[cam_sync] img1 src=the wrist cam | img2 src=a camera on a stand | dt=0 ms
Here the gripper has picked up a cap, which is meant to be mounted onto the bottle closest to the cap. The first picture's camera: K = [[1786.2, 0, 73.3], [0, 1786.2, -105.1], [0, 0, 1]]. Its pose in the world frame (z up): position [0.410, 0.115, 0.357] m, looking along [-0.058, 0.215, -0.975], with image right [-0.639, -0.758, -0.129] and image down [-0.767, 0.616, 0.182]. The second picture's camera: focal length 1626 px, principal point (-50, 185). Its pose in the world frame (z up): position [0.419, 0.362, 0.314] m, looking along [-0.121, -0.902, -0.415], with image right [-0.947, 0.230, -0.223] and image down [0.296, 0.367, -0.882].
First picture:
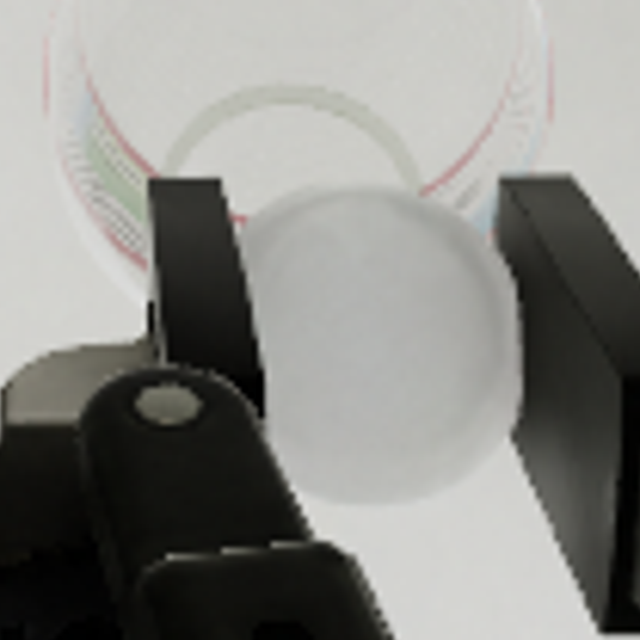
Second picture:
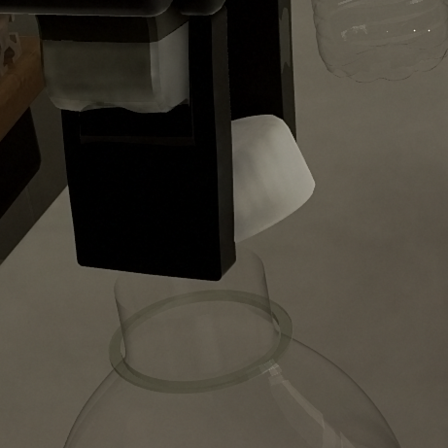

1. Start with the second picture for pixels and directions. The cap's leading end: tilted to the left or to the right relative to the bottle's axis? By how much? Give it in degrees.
13° right

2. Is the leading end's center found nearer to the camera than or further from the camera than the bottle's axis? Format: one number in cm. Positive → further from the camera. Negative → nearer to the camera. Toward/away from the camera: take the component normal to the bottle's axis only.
0.37

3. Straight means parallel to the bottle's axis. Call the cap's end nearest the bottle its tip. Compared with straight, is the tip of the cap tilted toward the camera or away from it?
The tip is tilted 14° toward the camera.

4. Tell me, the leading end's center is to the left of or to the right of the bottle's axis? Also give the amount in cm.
0.68 cm right
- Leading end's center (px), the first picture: (353, 333)
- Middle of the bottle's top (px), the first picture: (288, 256)
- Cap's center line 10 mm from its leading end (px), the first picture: (371, 346)
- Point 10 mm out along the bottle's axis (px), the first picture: (287, 298)
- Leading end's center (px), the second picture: (225, 223)
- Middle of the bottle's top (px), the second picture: (188, 278)
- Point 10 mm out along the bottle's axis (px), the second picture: (177, 219)
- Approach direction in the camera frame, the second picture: [0.22, 0.88, 0.42]
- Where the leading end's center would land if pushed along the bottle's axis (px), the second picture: (231, 258)
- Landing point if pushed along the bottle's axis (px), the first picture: (351, 307)

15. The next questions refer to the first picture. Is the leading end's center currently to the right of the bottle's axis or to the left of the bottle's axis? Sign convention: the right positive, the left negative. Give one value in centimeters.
0.59

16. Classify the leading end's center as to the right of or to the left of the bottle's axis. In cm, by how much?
0.59 cm right
